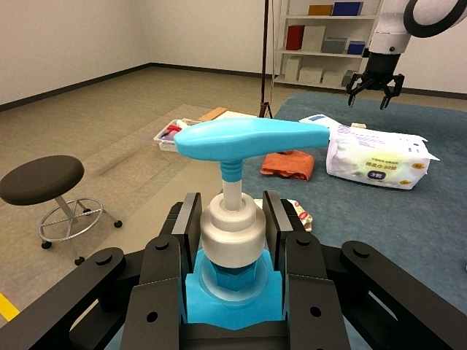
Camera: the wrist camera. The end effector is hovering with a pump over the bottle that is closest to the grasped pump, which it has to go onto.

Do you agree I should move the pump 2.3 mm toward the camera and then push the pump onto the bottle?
No. Swing the pump's top 7° toward the camera, pivoting on its bottom. Then make that move, and slide it straight on.
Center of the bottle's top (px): [233, 253]
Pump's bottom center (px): [233, 240]
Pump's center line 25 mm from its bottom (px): [232, 206]
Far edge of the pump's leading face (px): [232, 219]
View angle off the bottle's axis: 32°
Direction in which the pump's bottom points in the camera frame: [0.02, 0.86, 0.51]
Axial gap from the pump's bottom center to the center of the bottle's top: 9.0 mm
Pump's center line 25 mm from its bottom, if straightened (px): [232, 211]
